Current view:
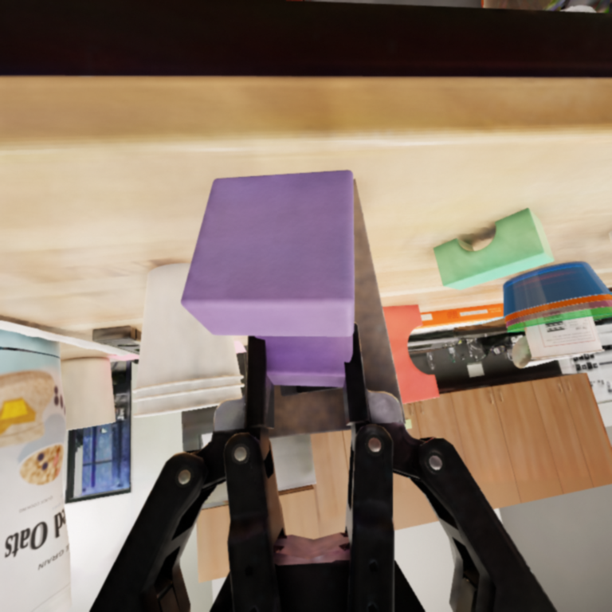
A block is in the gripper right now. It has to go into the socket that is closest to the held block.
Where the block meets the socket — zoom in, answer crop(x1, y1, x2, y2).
crop(110, 180, 410, 480)
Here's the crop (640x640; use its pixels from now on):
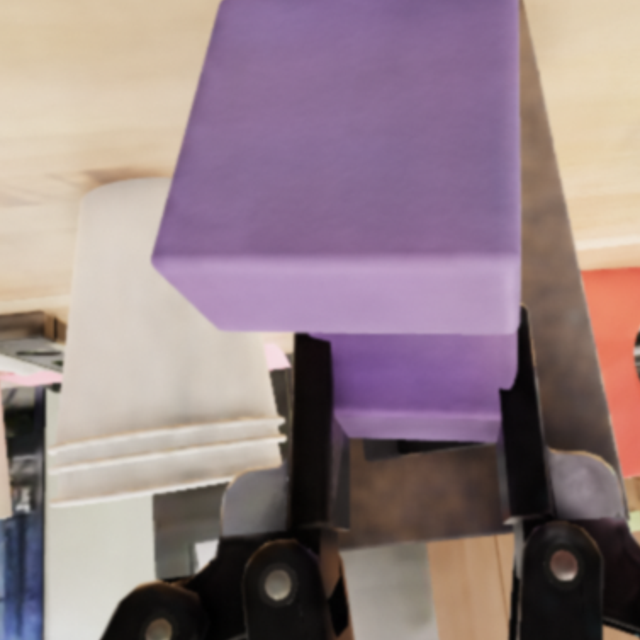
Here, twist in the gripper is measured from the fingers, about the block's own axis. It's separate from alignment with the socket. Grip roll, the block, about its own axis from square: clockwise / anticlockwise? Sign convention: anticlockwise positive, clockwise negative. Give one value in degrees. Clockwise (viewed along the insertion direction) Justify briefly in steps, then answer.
Across its leading end, its midline runs from [338, 346] to [517, 348]
Square in the fingers, that would run from [337, 354] to [516, 339]
So it's rolled about 6° clockwise
Answer: -6
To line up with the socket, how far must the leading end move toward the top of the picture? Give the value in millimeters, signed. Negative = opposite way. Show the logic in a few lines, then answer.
Leading end at [426, 347], socket at [433, 361]
Gap along the axis ≈ 15.8 mm
Pushed straight in, it lands at [444, 353]
Its miss has a component of 7.8 px toward the top of the picture
Scale that way ≈ 4.36 px/mm
Offset = 7.8 / 4.36 = 1.8 mm
Answer: -1.8
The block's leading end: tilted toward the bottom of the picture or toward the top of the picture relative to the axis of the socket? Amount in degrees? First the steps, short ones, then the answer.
Leading end at [426, 347]
50 mm back along its center line: [384, 224]
If it were straight, that would be at [329, 317]
The difference has a component of 93.0 px toward the top of the picture
At about 6.98 px/mm, that's 93.0 / 6.98 = 13.3 mm
Its rear end leans asin(13.3 / 50) = 15° that way, so its leading end points toward the bottom of the picture
Answer: 15 degrees down
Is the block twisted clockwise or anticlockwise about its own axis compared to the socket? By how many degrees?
9 degrees clockwise
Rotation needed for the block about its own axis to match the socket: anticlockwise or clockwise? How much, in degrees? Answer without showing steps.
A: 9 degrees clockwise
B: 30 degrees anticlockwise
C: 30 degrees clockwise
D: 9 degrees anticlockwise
D
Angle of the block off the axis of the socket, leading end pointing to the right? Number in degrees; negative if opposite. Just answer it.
-8
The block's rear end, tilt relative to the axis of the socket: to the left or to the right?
right
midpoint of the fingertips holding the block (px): [412, 319]
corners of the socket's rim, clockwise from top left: [344, 292], [501, 259], [533, 439], [365, 462]
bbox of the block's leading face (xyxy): [327, 263, 517, 444]
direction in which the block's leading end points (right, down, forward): [0.13, 0.45, 0.88]
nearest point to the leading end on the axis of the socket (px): [414, 356]
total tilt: 18 degrees
